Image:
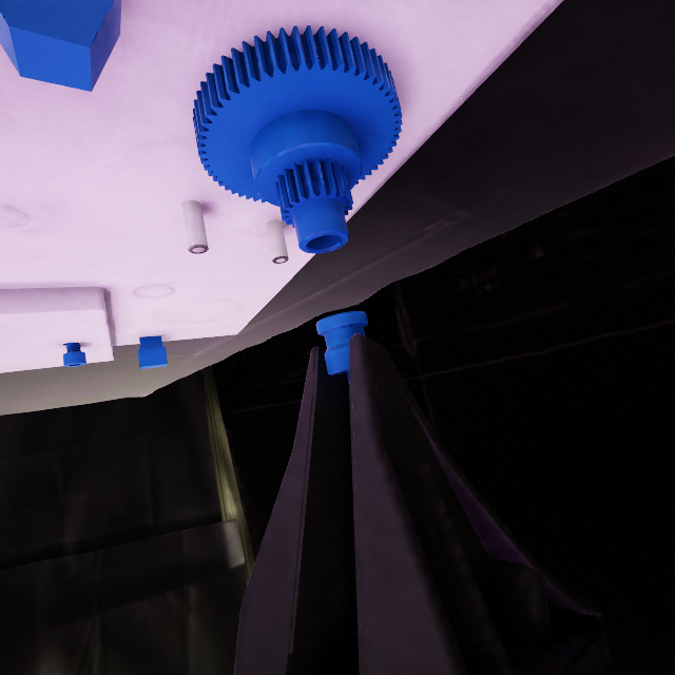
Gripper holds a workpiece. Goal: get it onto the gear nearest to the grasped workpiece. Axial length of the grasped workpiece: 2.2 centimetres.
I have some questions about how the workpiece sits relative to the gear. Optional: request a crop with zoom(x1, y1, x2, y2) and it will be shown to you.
zoom(240, 200, 440, 400)
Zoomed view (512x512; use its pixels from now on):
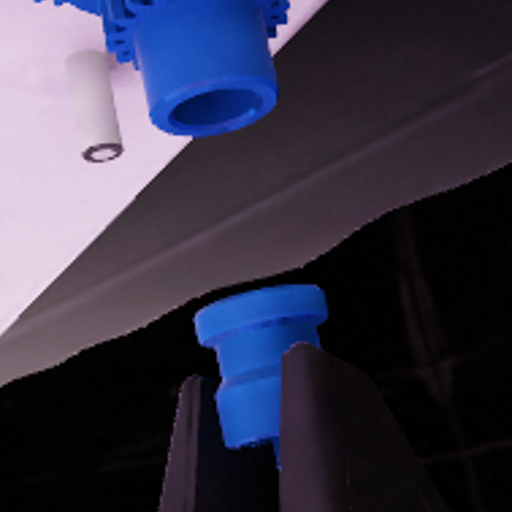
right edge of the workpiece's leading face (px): (323, 288)
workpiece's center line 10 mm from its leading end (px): (277, 391)
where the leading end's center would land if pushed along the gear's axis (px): (216, 104)
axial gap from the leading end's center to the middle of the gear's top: 23.4 mm
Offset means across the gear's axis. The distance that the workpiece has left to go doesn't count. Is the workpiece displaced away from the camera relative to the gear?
No
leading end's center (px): (258, 302)
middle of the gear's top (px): (215, 110)
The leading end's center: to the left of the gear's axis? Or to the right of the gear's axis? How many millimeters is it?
0.2 mm right
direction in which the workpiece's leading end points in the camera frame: [-0.21, -0.97, 0.14]
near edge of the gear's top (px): (209, 82)
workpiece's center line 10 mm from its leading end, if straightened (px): (277, 391)
